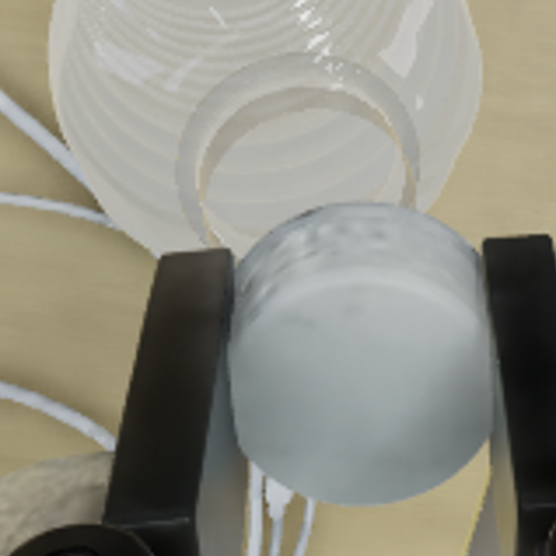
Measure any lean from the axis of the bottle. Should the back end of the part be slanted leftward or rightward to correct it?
It should be slanted rightward.

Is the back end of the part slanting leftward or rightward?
It slants leftward.

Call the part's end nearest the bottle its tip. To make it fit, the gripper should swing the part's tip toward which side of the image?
Left

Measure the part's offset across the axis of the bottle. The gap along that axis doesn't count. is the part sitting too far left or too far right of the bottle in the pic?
too far right

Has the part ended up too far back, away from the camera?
Yes
